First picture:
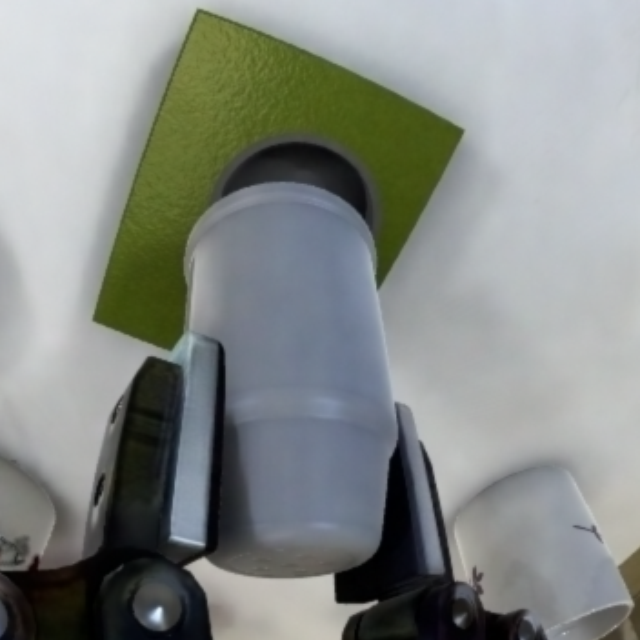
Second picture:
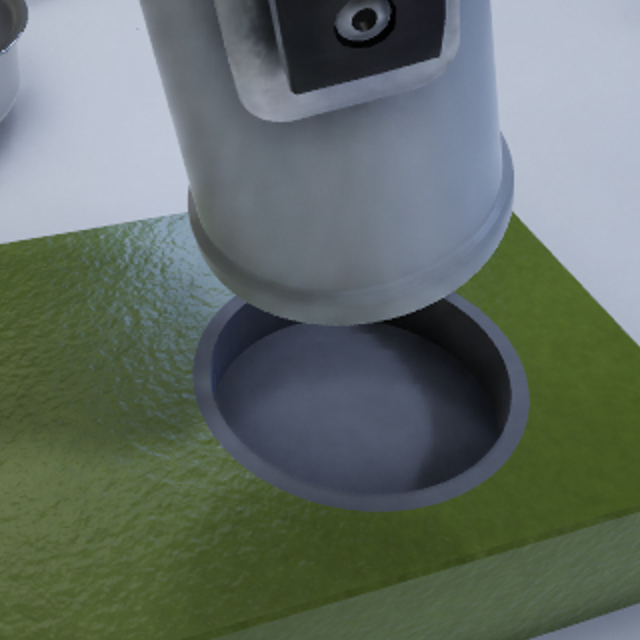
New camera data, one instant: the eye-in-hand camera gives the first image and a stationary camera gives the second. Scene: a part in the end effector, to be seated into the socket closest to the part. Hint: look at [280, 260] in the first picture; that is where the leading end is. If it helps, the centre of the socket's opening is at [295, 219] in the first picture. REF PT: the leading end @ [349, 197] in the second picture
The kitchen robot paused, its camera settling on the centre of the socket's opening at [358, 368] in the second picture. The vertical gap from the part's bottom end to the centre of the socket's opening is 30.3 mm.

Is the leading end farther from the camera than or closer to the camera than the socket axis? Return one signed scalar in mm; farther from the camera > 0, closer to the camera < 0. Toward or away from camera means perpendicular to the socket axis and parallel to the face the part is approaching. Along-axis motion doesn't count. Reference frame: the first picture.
-1
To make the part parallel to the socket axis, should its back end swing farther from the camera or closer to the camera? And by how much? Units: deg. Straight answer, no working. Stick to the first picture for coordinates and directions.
Closer, 16 degrees
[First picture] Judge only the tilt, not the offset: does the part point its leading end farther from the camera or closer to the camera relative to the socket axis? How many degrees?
Closer, 16 degrees
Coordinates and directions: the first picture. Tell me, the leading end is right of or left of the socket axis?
Left
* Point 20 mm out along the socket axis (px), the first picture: [299, 244]
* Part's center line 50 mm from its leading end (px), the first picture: [287, 448]
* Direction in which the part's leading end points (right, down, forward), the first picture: [0.01, -0.66, 0.75]
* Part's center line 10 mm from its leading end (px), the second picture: [340, 147]
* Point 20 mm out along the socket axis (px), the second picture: [368, 270]
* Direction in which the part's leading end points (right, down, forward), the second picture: [0.19, 0.70, 0.69]
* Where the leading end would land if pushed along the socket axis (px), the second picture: [336, 350]
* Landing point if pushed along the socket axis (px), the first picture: [278, 218]
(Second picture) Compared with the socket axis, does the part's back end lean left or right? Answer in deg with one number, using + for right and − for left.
-10
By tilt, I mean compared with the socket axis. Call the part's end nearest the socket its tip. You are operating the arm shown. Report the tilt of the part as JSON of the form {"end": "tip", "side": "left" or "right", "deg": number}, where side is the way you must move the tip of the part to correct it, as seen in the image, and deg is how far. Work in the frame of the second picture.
{"end": "tip", "side": "left", "deg": 10}
